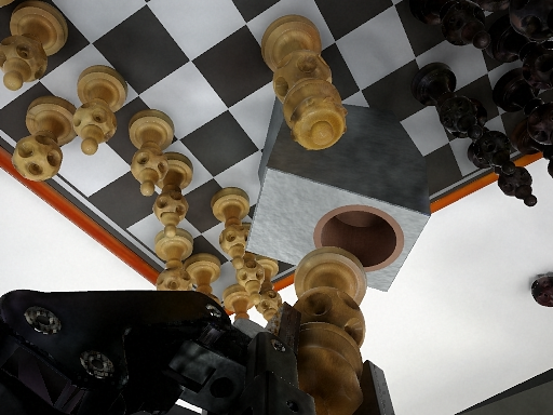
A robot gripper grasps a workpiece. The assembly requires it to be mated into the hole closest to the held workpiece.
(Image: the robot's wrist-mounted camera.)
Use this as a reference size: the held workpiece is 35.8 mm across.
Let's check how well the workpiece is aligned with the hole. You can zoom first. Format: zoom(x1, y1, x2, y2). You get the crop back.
zoom(180, 95, 500, 415)
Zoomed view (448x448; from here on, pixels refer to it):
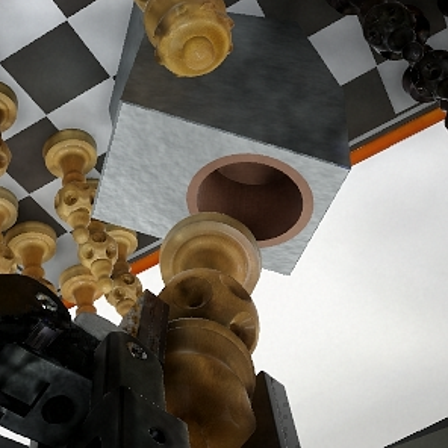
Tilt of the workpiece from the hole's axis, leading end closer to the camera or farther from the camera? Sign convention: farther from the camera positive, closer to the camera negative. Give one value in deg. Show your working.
If it were straight, the workpiece would be seen about 46° from end-on
It's seen about 21° from end-on
Its back end leans 46 - 21 = 25° closer to the camera, so its leading end points farther from the camera
=> 25
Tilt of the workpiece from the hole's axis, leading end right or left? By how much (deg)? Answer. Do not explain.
1° left
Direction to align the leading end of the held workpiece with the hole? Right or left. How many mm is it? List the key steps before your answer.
Leading end at (210,259), hole at (248,203)
Gap along the axis ≈ 32.8 mm
Pushed straight in, it lands at (218,198)
Its miss has a component of 30.9 px left
Scale that way ≈ 2.6 px/mm
Offset = 30.9 / 2.6 = 11.9 mm
=> 11.9 mm right
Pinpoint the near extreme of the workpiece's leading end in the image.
(214,211)
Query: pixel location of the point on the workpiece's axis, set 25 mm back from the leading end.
(206,287)
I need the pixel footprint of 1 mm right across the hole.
2.6
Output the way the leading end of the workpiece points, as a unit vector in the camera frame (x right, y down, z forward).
[0.15, -0.21, 0.97]
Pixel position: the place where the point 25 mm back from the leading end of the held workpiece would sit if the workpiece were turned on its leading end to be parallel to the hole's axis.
(202,315)
